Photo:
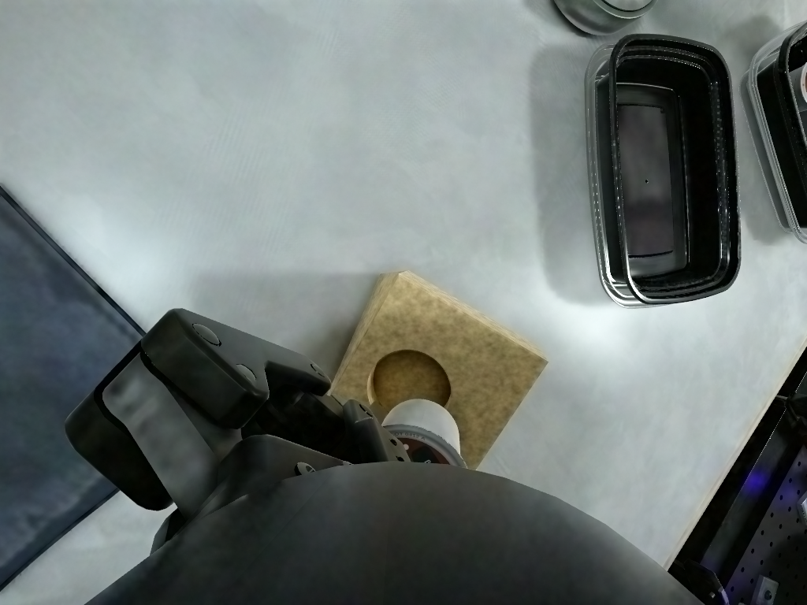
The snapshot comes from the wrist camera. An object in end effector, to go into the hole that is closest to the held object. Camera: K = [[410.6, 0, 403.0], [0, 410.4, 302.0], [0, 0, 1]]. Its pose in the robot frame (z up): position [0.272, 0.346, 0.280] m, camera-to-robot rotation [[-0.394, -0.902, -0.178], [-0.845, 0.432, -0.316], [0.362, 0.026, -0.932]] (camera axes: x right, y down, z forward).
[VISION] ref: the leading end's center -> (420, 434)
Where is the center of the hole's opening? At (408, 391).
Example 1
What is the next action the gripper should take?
Move the object 12.7 mm left and 11.4 mm towards the camera. Then slide it straight in.
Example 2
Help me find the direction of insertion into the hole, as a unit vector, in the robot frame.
[-0.12, -0.50, -0.86]
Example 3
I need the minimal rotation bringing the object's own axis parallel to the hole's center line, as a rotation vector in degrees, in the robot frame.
[1, 0, 0]
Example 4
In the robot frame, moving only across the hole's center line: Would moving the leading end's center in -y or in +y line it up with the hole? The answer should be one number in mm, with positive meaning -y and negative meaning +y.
-1.1
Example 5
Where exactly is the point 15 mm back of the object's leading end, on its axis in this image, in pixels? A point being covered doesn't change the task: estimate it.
(416, 450)
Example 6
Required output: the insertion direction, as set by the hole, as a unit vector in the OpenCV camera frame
[0.15, -0.13, 0.98]
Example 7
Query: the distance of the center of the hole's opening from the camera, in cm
22.1 cm
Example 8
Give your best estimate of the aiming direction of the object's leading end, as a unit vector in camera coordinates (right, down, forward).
[0.17, -0.14, 0.97]
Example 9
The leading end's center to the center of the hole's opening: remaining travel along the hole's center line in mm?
19.1 mm
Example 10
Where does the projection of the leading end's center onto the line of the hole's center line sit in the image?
(402, 404)
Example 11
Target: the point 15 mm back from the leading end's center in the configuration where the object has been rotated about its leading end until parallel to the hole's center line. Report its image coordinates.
(416, 449)
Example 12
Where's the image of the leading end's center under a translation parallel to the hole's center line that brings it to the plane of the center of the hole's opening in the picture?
(424, 418)
